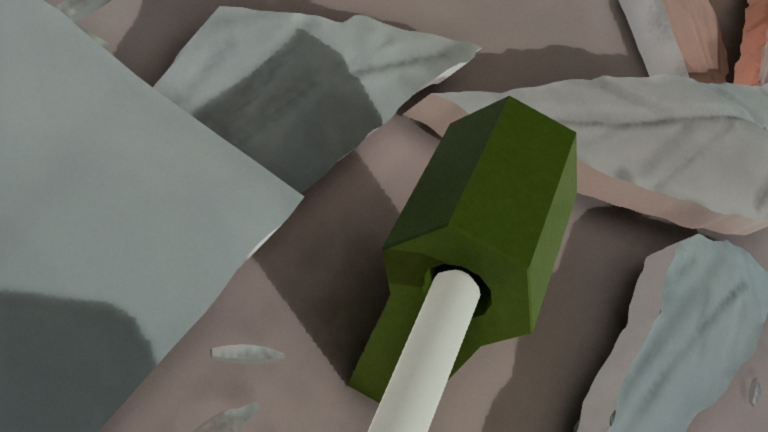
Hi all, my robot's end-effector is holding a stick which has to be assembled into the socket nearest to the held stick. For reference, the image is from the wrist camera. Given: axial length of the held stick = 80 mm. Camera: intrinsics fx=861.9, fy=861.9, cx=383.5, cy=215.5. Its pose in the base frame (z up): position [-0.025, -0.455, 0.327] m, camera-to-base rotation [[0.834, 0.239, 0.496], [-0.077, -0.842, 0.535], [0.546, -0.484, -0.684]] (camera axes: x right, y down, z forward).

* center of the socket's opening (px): (456, 292)
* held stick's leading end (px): (460, 278)
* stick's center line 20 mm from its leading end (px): (412, 396)
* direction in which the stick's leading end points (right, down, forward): [0.37, -0.72, 0.59]
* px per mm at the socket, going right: 6.9
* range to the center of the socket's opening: 12.7 cm
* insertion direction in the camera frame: [0.35, -0.61, 0.71]

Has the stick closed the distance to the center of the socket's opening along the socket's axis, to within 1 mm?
yes
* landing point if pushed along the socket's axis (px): (461, 276)

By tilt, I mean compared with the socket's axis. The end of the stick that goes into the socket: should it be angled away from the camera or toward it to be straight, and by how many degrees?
Away from the camera, 9°

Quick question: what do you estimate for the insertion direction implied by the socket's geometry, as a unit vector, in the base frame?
[0.50, 0.87, 0.00]

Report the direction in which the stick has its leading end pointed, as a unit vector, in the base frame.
[0.43, 0.89, 0.15]

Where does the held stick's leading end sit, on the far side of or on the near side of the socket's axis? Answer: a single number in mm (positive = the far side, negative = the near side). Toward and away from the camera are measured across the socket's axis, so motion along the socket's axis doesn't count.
-3.5

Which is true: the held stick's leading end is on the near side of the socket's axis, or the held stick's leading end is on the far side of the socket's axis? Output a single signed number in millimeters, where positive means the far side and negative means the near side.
-3.5

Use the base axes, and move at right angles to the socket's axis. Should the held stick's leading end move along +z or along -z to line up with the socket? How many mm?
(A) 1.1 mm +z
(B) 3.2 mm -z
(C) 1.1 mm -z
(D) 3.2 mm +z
B
